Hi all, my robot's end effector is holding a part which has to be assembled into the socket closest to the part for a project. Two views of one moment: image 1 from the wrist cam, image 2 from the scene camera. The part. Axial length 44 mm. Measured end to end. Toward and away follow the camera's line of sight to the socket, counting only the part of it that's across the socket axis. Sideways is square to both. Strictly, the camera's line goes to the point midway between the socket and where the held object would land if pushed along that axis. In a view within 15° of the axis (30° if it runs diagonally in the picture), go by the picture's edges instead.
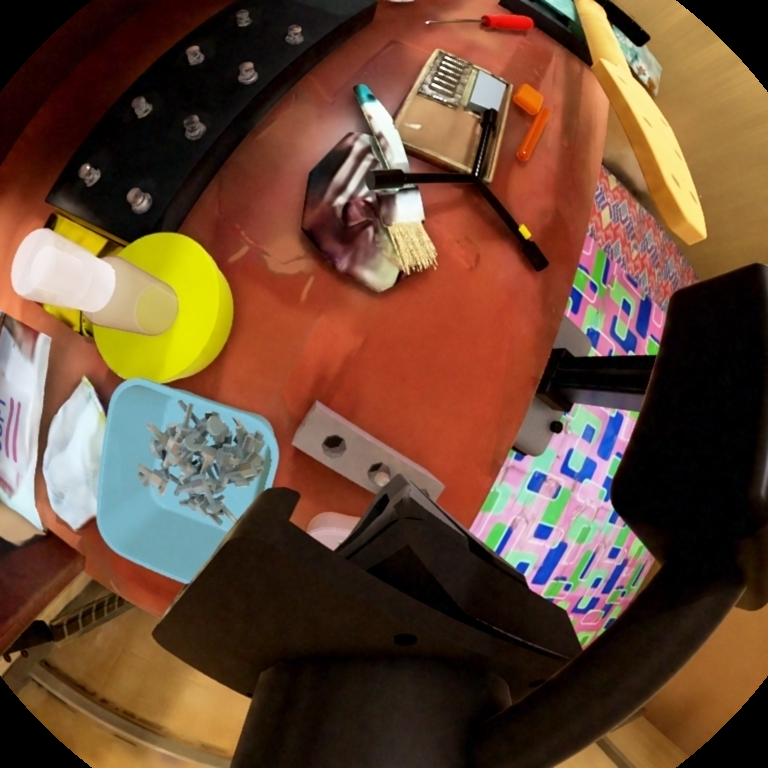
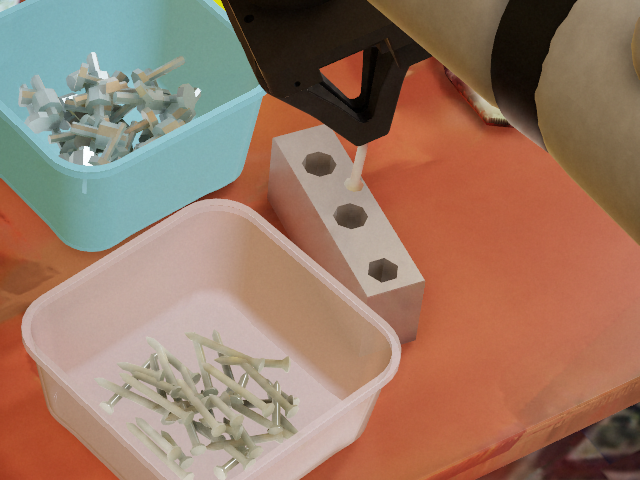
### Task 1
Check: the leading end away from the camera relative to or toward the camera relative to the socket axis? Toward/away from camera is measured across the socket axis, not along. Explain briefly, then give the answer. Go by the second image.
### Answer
The second image: leading end at [353, 186], socket at [350, 216]
The first image: leading end at [381, 478], socket at [379, 473]
Let g be the gap along the axis, d the offset away from the second image's camera, and s the offset to the right in the second image
s ≈ -0.4 mm
In the second image it looks 11.8 mm out along the axis: 0.68 g + 0.73 d = 11.8
In the first image it looks 2.8 mm out along the axis: 0.36 g - 0.93 d + 0.06 s = 2.8
Solving: g = 14.6 mm, d = 2.6 mm
So: away

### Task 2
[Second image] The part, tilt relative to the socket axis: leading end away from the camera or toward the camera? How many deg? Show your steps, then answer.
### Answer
If it were straight, the part would be seen about 44° from end-on
It's seen about 50° from end-on
Its back end leans 50 - 44 = 6° away from the camera, so its leading end points toward the camera
So: 6° toward

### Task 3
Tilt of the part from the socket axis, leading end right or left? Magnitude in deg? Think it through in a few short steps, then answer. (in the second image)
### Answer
Leading end at [353, 186]
20 mm back along its center line: [362, 149]
If it were straight, that would be at [357, 152]
The difference has a component of 4.1 px right
At about 2.53 px/mm, that's 4.1 / 2.53 = 1.6 mm
Its back end leans asin(1.6 / 20) = 5° that way, so its leading end points left
So: 5° left
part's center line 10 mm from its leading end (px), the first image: [385, 482]
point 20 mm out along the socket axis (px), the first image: [386, 485]
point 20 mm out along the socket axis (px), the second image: [354, 182]
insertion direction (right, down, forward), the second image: [-0.08, 0.67, 0.74]
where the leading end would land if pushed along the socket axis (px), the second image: [350, 211]
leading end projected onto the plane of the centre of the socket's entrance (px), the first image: [376, 470]

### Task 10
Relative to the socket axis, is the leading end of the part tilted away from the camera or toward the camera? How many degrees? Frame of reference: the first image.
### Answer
6° away
